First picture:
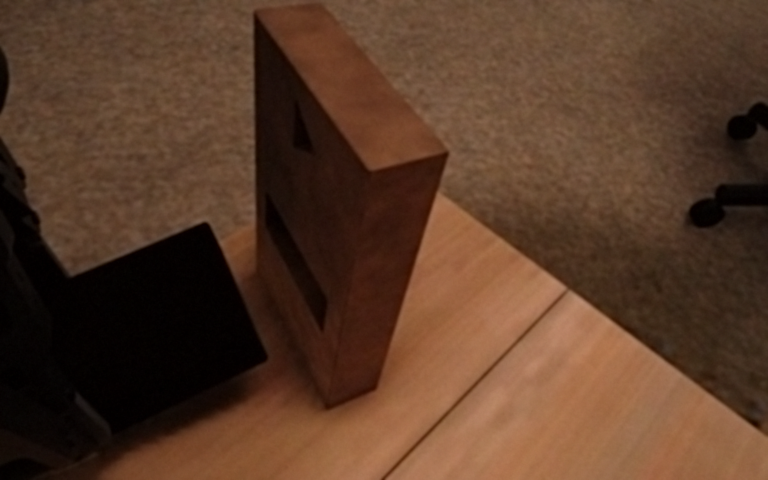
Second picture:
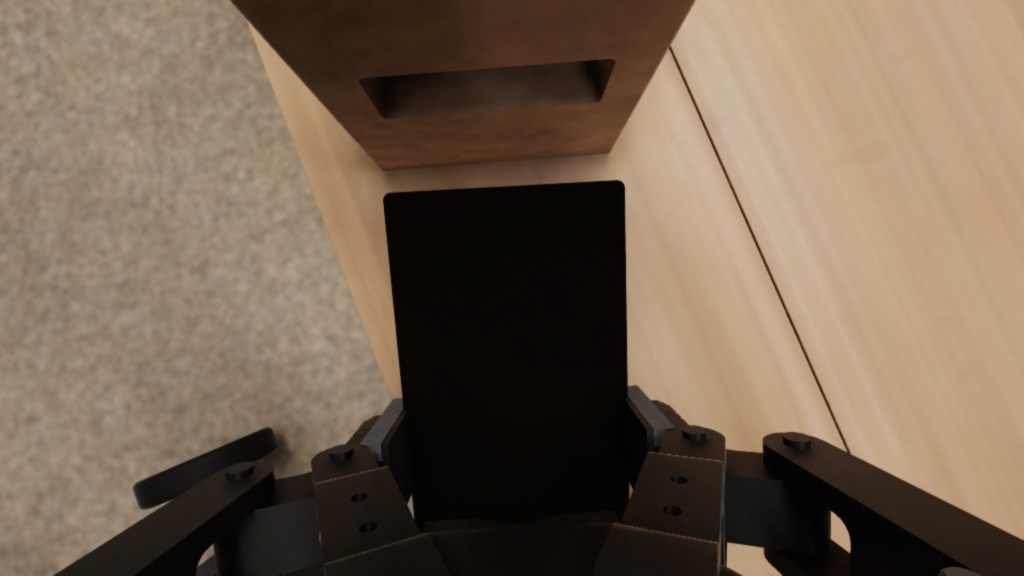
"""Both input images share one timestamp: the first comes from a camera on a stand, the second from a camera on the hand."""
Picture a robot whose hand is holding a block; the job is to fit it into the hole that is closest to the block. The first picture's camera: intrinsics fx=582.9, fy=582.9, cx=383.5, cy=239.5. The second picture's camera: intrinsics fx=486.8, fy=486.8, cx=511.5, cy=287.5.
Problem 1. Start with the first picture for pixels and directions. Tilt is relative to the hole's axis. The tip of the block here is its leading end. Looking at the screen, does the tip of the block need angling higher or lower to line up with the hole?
Lower
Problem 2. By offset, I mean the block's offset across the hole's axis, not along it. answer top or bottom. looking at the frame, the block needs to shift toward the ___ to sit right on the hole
top
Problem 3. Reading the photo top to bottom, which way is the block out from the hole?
Toward the bottom
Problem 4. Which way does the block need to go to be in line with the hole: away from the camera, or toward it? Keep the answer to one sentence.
It needs to go toward the camera.
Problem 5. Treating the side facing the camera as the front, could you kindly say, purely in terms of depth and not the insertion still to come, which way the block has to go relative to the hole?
Toward the front
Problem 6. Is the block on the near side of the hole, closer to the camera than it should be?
No
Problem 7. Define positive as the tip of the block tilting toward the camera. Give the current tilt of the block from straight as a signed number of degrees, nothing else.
12
